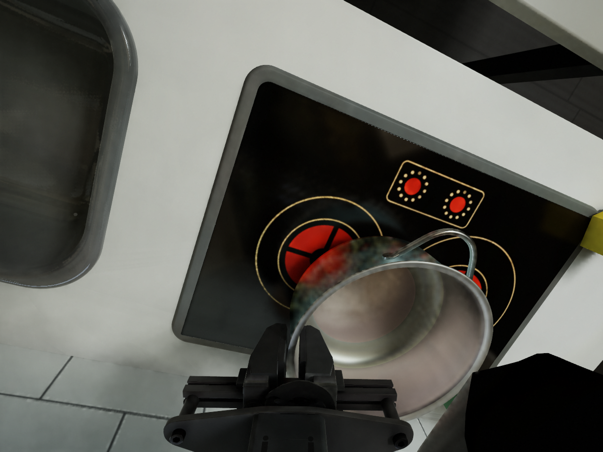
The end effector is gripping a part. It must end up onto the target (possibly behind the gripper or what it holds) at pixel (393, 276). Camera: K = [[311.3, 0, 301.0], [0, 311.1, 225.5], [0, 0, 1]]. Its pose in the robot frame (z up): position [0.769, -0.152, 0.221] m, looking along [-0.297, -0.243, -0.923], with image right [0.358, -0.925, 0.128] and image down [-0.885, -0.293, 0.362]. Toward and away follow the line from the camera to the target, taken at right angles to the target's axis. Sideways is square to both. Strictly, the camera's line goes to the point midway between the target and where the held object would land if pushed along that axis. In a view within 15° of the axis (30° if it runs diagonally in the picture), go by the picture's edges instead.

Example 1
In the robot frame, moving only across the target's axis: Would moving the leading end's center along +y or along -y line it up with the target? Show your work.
Move right ≈ 27.2 mm, along [0.81, -0.59, 0.00]
Move farther from the camera ≈ -0.5 mm, along [-0.59, -0.81, 0.00]
y: 27.2 × -0.59 + -0.5 × -0.81 = -15.6 mm
Answer: -y

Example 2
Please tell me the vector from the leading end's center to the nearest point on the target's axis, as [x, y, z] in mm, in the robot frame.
[22.3, -15.6, 0.0]

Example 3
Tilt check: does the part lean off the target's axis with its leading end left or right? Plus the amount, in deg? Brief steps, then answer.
Leading end at [364, 300]
50 mm back along its center line: [390, 351]
If it were straight, that would be at [391, 350]
The difference has a component of 1.2 px left
At about 1.72 px/mm, that's 1.2 / 1.72 = 0.7 mm
Its back end leans asin(0.7 / 50) = 1° that way, so its leading end points right
Answer: right, 1 degree

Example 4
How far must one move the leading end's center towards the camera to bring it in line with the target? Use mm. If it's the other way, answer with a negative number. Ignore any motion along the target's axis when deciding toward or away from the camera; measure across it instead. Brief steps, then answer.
Leading end at [364, 300], target at [393, 276]
Gap along the axis ≈ 5.5 mm
Pushed straight on, it lands at [361, 296]
Its miss has a component of 0.5 px farther from the camera
Scale that way ≈ 1.1 px/mm
Offset = 0.5 / 1.1 = 0.5 mm
Answer: 0.5

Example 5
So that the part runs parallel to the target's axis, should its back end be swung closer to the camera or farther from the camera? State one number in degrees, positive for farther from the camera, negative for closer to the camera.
-1

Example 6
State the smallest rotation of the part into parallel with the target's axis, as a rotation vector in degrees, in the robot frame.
[0, 1, 0]

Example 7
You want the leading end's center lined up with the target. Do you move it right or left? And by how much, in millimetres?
right, 27.2 mm
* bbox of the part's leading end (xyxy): [299, 241, 426, 350]
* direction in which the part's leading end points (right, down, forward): [-0.12, -0.38, 0.92]
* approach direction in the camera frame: [-0.13, -0.36, 0.92]
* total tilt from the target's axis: 1 degree
